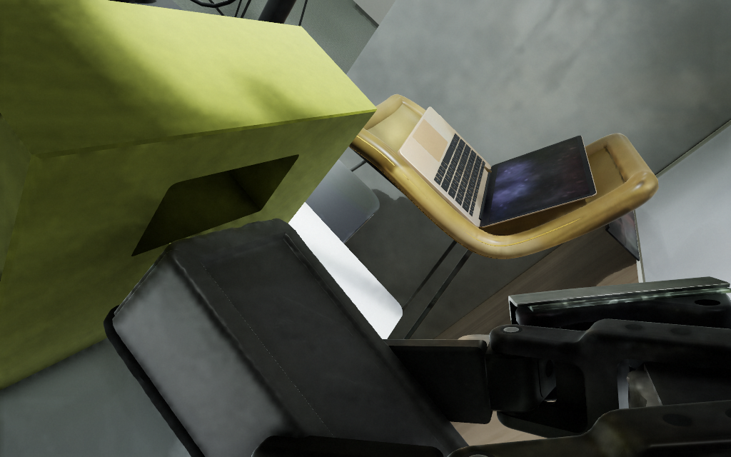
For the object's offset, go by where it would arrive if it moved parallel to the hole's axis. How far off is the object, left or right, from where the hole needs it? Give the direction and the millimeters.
15.2 mm left
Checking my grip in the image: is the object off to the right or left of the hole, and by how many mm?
Left, 15.2 mm
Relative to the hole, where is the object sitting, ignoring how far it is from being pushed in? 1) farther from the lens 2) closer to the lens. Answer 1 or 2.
2
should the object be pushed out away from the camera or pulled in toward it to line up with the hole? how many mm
pushed out away from the camera, 8.6 mm
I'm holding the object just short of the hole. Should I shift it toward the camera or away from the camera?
I should shift it away from the camera.
